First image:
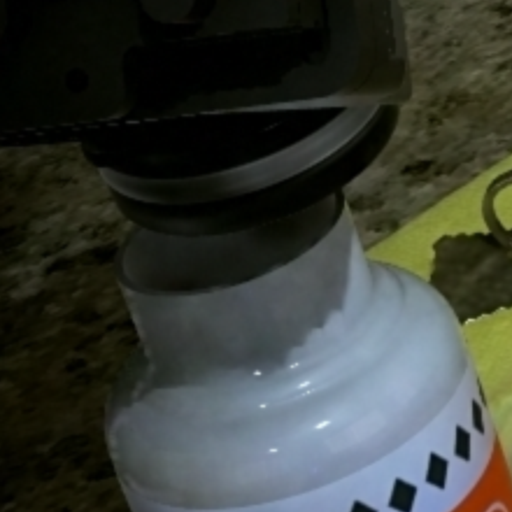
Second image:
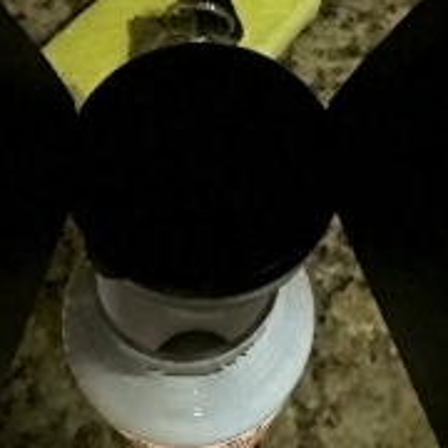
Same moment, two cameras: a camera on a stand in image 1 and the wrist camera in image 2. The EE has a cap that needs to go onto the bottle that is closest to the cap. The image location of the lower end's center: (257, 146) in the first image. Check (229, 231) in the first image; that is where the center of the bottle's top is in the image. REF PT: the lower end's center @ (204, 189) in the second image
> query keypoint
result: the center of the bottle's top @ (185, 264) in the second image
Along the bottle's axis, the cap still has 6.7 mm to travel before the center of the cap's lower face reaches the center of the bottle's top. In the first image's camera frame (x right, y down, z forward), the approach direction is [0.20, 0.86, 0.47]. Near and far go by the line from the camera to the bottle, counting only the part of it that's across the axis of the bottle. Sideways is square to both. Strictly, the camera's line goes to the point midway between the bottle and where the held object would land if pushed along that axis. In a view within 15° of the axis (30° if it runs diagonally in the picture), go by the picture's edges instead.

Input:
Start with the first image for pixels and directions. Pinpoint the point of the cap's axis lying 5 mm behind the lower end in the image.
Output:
(245, 116)
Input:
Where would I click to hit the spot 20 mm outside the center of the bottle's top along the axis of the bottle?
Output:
(181, 101)
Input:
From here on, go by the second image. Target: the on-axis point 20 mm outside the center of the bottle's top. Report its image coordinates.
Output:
(181, 211)
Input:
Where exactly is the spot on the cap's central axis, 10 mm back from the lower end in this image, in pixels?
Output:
(204, 165)
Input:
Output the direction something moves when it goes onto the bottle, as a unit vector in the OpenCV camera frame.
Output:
[-0.04, 0.50, 0.87]
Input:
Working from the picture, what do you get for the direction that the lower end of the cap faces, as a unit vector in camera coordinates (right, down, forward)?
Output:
[-0.05, 0.40, 0.92]
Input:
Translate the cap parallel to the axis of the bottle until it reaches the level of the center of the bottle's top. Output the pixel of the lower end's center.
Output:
(204, 207)
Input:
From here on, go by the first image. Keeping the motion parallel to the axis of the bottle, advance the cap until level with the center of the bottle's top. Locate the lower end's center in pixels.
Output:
(272, 188)
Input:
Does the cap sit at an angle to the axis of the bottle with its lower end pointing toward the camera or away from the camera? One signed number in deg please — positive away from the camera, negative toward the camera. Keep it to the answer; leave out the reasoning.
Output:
5.9
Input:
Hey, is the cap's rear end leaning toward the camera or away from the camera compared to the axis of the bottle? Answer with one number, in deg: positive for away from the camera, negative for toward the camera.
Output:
-5.9
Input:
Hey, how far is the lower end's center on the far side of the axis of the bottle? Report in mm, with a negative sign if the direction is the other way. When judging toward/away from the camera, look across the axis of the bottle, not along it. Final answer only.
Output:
8.0
